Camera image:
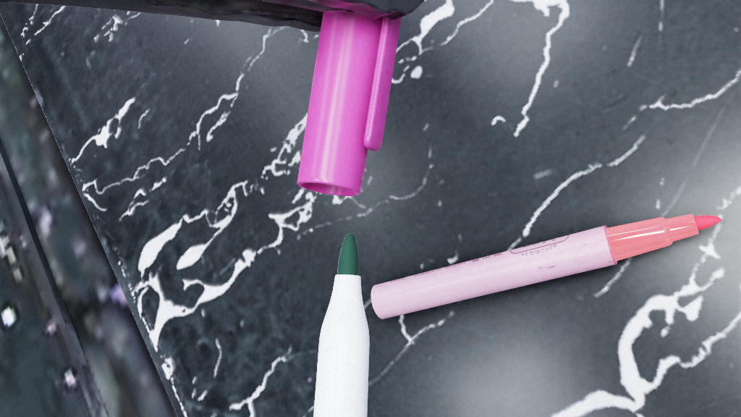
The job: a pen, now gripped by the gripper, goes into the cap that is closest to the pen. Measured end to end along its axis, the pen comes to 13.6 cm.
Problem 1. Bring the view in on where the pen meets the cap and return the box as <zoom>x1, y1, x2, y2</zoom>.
<zoom>210, 87, 540, 417</zoom>
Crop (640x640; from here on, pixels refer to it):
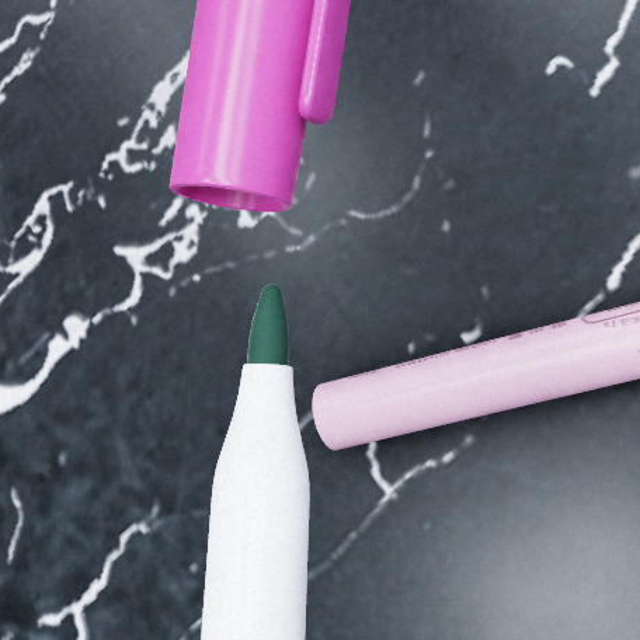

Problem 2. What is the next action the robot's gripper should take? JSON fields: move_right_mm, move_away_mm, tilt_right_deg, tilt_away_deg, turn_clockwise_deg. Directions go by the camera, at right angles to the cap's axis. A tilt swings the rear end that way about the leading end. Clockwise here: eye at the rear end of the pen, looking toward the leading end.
{"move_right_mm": -4.6, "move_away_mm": 2.8, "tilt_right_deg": -5, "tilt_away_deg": 1, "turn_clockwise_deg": 0}

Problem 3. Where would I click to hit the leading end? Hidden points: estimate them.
x=272, y=284

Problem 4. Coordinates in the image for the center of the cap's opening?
x=230, y=198

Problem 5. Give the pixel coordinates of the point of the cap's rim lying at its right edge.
x=283, y=206

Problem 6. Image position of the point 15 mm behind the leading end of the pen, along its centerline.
x=262, y=465

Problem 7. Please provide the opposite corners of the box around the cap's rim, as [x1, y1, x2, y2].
[177, 186, 283, 210]

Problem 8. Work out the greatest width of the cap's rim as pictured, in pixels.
107

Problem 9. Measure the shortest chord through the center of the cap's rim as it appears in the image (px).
17

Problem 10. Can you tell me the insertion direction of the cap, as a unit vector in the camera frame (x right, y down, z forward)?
[0.15, -0.98, 0.14]

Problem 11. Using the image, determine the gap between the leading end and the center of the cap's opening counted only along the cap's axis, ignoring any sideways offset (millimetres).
7

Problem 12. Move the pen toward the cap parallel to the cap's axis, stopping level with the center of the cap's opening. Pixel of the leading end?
x=284, y=201

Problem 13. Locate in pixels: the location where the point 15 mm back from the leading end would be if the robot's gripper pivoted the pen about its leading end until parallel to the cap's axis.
x=245, y=463
